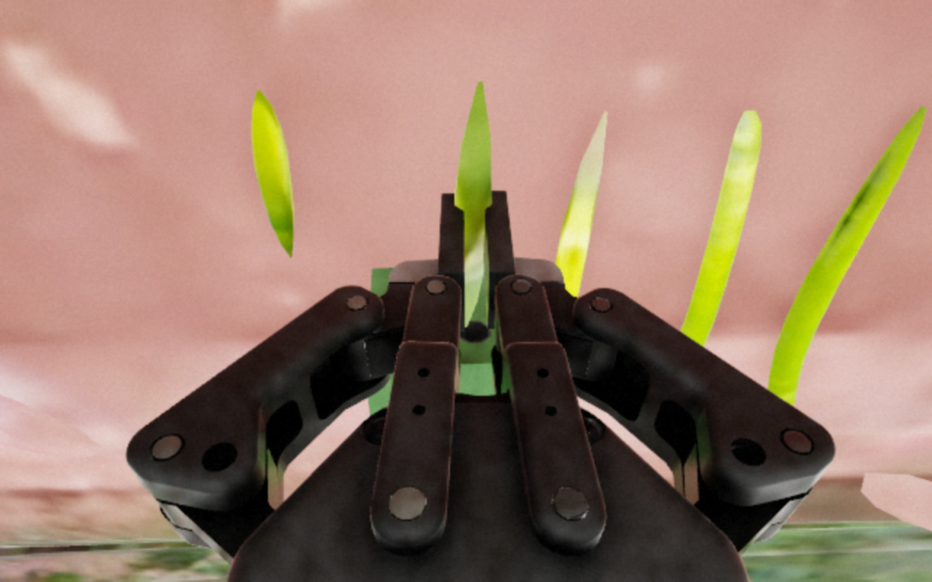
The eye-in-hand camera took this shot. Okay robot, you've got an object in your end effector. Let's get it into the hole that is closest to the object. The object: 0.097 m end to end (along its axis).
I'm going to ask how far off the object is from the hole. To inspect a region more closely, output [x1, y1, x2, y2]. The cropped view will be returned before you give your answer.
[390, 230, 550, 390]
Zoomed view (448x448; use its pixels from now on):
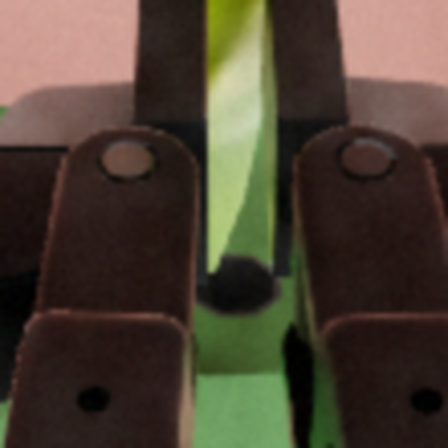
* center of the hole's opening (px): (232, 284)
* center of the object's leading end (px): (210, 270)
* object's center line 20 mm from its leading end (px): (215, 171)
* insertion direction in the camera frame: [-0.03, 0.80, 0.60]
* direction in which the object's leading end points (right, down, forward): [-0.03, 0.65, 0.76]
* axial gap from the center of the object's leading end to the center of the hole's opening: 2 mm
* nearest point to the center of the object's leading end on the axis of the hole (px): (233, 273)
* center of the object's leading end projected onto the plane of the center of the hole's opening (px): (209, 281)
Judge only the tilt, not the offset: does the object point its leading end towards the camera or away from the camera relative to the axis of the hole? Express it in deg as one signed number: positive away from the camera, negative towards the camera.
13
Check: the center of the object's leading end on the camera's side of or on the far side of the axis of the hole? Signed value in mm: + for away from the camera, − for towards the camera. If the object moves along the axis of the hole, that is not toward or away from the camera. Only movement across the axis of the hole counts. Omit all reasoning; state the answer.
0
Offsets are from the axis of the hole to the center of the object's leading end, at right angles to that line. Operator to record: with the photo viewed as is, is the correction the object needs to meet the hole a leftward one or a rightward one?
Rightward
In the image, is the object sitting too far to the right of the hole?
No
